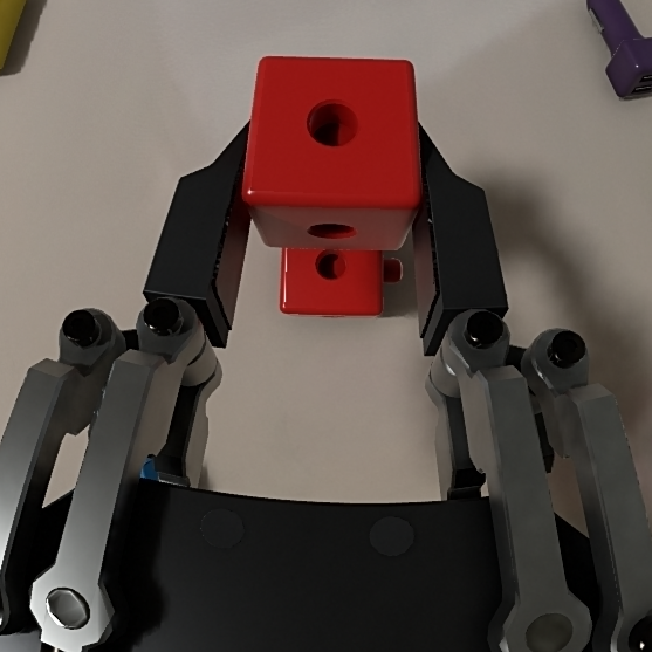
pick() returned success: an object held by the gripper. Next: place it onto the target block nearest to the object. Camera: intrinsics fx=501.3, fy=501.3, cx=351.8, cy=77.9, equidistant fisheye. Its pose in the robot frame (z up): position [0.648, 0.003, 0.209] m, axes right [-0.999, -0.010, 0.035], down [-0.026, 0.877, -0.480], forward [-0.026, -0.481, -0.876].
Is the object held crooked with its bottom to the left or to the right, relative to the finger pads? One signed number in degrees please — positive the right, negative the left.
0

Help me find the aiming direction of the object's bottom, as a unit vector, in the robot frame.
[0.00, 0.10, -0.99]

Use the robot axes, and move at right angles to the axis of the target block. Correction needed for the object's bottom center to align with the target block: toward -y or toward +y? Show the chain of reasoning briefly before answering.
Move to the right ≈ -0.1 mm, along [-1.00, -0.01, 0.00]
Move toward the bottom of the picture ≈ -3.1 mm, along [-0.01, 1.00, 0.00]
y: -0.1 × -0.01 + -3.1 × 1.0 = -3.1 mm
Answer: -y

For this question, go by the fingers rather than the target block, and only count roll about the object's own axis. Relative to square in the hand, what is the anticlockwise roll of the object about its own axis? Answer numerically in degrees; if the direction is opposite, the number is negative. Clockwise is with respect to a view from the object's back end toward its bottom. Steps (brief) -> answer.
Across its bottom, its midline runs from (268, 185) to (399, 188)
Square in the fingers, that would run from (268, 184) to (399, 190)
So it's rolled about 1° anticlockwise
Answer: 1

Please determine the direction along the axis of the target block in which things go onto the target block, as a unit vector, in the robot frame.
[0.00, 0.00, -1.00]

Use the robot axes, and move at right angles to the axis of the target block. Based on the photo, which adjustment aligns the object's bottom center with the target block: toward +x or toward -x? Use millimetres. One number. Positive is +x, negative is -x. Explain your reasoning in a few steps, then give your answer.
Move to the right ≈ -0.1 mm, along [-1.00, -0.01, 0.00]
Move toward the bottom of the picture ≈ -3.1 mm, along [-0.01, 1.00, 0.00]
x: -0.1 × -1.0 + -3.1 × -0.01 = 0.1 mm
Answer: 0.1

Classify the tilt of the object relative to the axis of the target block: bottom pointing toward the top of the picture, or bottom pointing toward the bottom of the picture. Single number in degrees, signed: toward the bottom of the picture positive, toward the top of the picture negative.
6

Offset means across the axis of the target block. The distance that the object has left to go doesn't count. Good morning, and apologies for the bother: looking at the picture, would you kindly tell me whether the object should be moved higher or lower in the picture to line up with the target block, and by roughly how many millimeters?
Higher, by 3.1 mm

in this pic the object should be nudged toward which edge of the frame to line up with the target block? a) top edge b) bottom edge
a

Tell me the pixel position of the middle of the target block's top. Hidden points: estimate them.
(333, 214)

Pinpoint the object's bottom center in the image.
(333, 187)

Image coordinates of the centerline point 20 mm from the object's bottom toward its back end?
(334, 154)

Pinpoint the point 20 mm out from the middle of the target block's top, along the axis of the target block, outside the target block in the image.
(333, 199)

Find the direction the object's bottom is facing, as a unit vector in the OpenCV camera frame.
[-0.03, 0.57, 0.82]

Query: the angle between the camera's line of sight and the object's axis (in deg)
22°

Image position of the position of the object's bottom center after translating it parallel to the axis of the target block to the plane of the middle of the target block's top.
(333, 223)

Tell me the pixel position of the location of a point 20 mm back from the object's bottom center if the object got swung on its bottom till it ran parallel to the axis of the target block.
(334, 163)
